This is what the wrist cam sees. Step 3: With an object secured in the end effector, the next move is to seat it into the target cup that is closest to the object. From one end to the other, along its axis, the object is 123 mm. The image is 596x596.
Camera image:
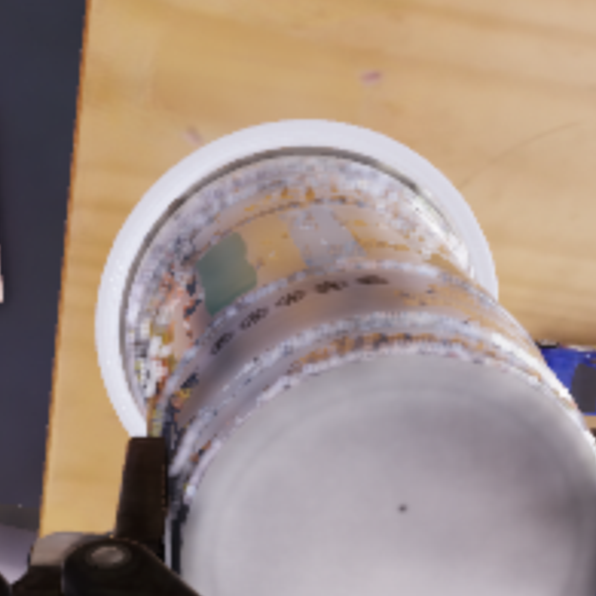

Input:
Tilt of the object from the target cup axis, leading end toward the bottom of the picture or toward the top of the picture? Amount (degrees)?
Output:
Up, 1 degree
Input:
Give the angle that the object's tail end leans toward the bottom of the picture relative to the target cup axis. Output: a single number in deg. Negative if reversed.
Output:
1
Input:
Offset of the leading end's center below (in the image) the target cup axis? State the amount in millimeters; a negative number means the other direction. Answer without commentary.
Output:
-5
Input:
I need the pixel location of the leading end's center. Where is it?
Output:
(297, 334)
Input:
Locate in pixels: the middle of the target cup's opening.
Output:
(296, 334)
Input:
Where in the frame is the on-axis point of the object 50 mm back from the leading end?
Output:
(323, 396)
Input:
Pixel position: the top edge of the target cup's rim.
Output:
(306, 131)
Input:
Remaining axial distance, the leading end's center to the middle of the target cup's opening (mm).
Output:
Hard to tell at this size: about 10 to 39 mm. A closer look would settle it.
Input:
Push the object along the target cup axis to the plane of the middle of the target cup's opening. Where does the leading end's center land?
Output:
(290, 316)
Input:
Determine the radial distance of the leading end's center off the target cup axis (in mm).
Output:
6 mm
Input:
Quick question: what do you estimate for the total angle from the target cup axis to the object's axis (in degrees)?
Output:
1 degree
